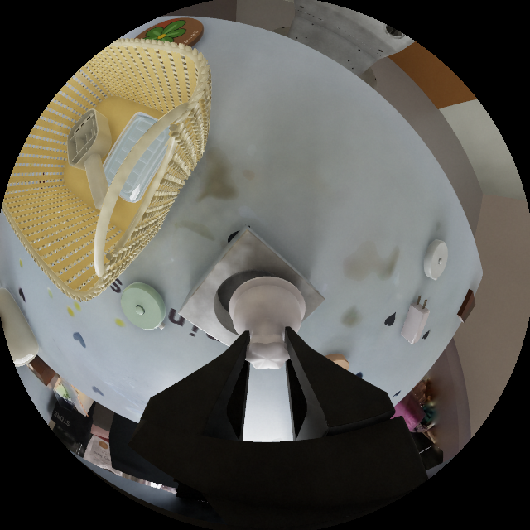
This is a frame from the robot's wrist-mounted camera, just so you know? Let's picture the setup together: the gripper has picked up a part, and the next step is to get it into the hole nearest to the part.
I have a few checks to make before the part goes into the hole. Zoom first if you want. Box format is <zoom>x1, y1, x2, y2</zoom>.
<zoom>160, 190, 340, 370</zoom>
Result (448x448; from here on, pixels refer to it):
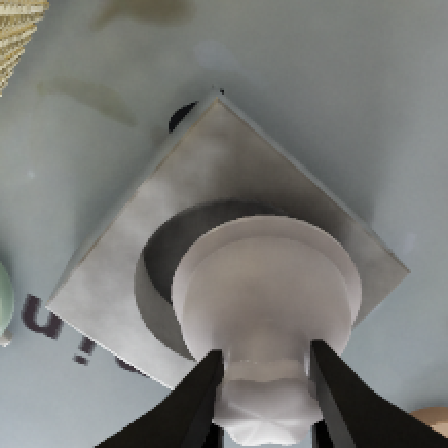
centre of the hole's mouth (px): (231, 290)
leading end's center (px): (266, 296)
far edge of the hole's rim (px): (249, 364)
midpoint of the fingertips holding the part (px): (266, 364)
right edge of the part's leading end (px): (358, 283)
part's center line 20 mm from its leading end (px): (266, 345)
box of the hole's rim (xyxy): [133, 197, 326, 366]
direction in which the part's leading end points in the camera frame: [0.01, -0.41, 0.91]
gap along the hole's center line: 5.8 mm
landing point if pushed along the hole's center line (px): (263, 286)
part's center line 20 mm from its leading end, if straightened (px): (278, 337)
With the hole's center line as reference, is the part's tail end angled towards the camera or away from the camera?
away
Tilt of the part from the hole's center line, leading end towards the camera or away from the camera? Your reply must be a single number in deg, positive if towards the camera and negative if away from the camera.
5.6
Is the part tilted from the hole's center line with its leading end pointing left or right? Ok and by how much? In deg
right, 9.0°
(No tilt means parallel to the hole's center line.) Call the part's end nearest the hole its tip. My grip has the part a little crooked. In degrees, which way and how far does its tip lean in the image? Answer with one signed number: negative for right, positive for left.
-9.0°
